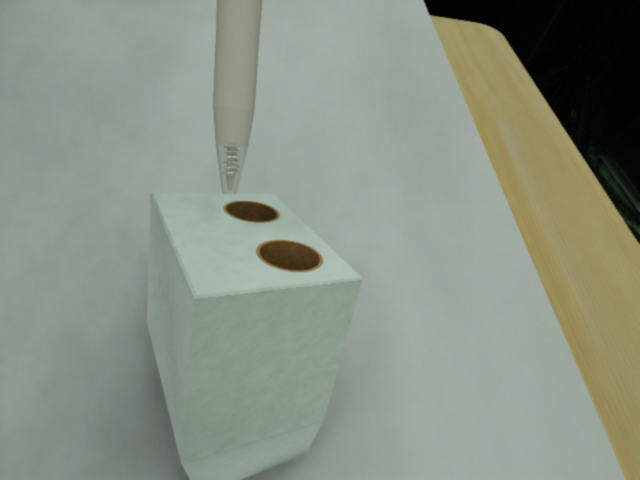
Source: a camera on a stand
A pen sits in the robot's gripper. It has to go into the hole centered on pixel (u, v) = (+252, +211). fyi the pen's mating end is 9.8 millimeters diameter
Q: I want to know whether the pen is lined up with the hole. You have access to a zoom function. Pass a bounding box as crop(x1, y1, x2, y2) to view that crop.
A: crop(110, 40, 380, 310)
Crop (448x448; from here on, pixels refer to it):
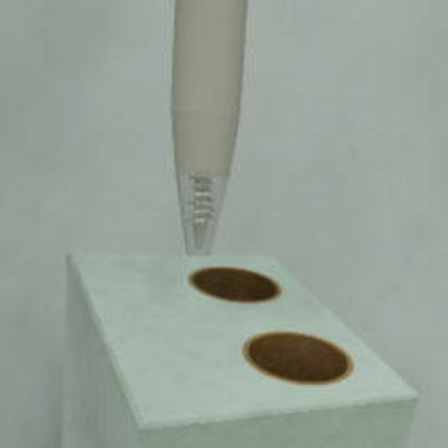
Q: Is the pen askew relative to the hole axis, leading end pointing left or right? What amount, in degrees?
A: Right, 3°
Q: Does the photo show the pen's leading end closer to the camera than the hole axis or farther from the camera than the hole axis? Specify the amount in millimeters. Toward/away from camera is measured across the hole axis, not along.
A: Closer, 8 mm
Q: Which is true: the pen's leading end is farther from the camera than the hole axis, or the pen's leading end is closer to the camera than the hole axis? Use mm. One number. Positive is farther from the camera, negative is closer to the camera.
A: -8
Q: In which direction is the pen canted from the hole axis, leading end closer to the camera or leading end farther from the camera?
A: Closer
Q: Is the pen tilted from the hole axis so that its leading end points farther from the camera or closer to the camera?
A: Closer
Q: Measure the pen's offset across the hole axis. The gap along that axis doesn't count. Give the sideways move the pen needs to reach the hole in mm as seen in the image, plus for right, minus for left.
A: +6 mm
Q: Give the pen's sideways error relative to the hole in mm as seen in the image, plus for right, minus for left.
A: -6 mm
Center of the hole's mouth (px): (235, 284)
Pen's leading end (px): (198, 256)
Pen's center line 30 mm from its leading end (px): (208, 46)
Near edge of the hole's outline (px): (234, 300)
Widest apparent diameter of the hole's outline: 85 px
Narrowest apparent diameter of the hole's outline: 31 px
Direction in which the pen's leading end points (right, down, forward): [-0.11, 0.96, 0.27]
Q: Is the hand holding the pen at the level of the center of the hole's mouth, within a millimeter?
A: No
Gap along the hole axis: 7 mm
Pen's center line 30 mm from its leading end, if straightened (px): (220, 48)
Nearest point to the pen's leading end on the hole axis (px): (240, 246)
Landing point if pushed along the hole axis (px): (193, 297)
